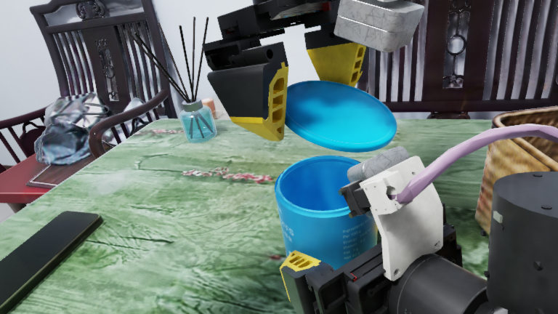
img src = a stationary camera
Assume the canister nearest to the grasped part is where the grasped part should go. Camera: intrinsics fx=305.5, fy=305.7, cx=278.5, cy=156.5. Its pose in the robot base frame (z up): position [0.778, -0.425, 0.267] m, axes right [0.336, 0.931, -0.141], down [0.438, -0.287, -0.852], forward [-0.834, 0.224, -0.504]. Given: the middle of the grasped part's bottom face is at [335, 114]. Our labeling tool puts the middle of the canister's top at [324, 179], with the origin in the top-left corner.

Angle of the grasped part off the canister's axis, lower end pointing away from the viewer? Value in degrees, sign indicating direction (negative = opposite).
8.4
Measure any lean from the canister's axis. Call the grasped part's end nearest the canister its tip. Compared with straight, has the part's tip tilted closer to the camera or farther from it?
Farther from the camera.
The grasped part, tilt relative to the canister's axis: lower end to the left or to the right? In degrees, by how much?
Left, 17.4 degrees
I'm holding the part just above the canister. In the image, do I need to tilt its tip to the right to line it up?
Yes
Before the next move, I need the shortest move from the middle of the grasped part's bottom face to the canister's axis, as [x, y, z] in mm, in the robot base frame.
[0.2, -14.9, 0.0]
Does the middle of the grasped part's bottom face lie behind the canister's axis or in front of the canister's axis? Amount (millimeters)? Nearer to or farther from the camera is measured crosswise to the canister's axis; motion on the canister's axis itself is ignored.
Behind, 6.7 mm
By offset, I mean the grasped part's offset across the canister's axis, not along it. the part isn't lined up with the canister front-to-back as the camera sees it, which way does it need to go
forward, toward the camera
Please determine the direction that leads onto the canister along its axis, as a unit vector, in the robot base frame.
[0.00, 0.00, -1.00]
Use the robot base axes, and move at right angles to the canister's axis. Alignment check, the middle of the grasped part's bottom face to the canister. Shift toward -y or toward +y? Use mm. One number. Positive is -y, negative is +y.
14.9
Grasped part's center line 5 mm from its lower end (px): [337, 109]
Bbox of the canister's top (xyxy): [277, 155, 374, 211]
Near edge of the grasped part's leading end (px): [336, 150]
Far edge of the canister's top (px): [324, 154]
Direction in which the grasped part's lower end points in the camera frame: [-0.15, 0.75, 0.64]
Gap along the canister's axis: 62.3 mm
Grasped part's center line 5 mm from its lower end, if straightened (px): [335, 108]
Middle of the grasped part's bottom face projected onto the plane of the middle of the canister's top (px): [338, 174]
